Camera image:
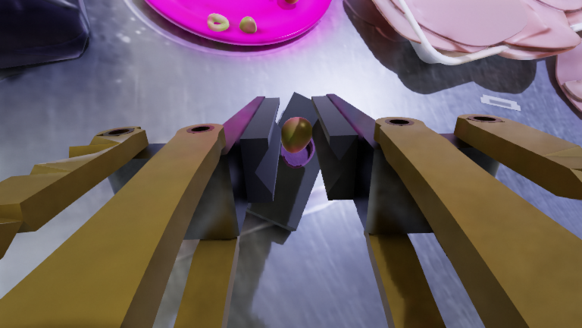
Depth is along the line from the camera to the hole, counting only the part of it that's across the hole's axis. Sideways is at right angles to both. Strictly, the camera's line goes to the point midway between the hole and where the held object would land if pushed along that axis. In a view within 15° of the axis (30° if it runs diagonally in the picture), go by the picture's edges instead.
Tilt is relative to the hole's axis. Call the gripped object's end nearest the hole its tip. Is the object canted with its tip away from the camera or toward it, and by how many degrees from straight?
Tip away from the camera, 8°

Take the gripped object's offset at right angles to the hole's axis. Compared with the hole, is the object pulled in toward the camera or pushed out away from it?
Pulled in

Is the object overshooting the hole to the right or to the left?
left

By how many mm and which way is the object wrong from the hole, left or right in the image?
5.0 mm left
